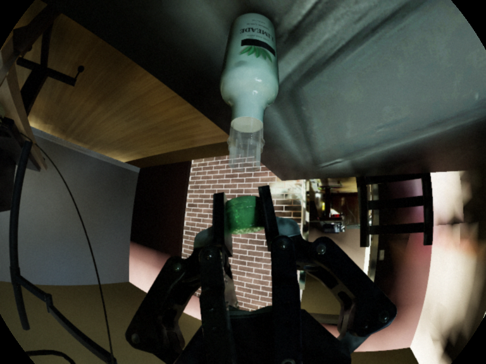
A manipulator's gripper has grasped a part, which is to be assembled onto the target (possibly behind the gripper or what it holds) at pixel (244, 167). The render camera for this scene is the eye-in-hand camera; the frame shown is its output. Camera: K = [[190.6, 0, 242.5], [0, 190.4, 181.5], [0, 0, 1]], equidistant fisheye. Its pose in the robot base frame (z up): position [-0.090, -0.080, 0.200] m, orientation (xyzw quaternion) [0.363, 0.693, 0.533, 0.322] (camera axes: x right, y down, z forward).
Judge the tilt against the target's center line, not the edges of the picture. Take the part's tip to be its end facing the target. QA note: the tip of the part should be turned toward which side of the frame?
Right
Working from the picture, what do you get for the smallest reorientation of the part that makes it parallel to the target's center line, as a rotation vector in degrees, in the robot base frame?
[4, 16, 0]
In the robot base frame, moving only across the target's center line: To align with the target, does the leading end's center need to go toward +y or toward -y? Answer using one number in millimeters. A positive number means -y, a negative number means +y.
5.0
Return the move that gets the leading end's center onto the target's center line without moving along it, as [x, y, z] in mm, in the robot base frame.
[-6.9, -5.0, 0.0]
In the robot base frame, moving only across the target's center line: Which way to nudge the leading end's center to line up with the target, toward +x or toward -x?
-x
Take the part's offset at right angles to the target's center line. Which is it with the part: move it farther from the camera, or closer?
Move it closer to the camera, 8.5 mm.
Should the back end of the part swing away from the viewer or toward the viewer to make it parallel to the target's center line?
away
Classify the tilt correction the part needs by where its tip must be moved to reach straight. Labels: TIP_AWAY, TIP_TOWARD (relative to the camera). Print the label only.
TIP_TOWARD
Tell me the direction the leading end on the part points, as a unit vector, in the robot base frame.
[0.27, -0.06, -0.96]
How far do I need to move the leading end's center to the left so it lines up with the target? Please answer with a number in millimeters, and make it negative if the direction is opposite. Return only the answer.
0.7
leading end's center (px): [243, 202]
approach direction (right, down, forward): [0.06, -0.97, 0.22]
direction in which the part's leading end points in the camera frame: [-0.14, -0.90, 0.41]
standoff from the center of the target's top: 21.8 mm
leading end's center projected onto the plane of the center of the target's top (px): [245, 170]
